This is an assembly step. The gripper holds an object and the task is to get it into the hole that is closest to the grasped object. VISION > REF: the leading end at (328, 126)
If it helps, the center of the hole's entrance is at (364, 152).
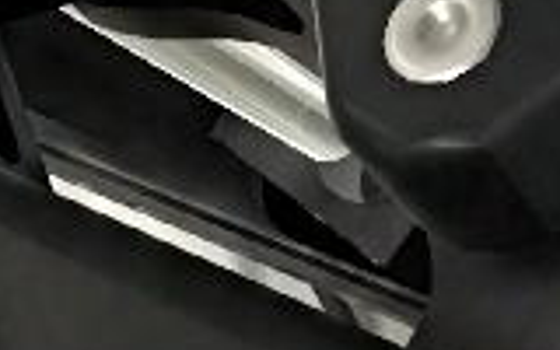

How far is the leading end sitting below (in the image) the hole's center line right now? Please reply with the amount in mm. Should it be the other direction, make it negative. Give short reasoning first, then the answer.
Leading end at (328, 126), hole at (364, 152)
Gap along the axis ≈ 0.1 mm
Pushed straight in, it lands at (329, 126)
Its miss has a component of 29.2 px up in the image
Scale that way ≈ 6.96 px/mm
Offset = 29.2 / 6.96 = 4.2 mm
Answer: -4.2
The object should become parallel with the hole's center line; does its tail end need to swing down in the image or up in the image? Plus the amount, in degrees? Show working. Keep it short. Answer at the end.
Leading end at (328, 126)
50 mm back along its center line: (202, 46)
If it were straight, that would be at (200, 40)
The difference has a component of 6.0 px down in the image
At about 7.81 px/mm, that's 6.0 / 7.81 = 0.8 mm
Its tail end leans asin(0.8 / 50) = 1° that way, so its leading end points up in the image
Answer: Up, 1°
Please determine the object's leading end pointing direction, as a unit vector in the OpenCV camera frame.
[0.41, 0.35, 0.84]
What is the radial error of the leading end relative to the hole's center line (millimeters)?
6.5 mm
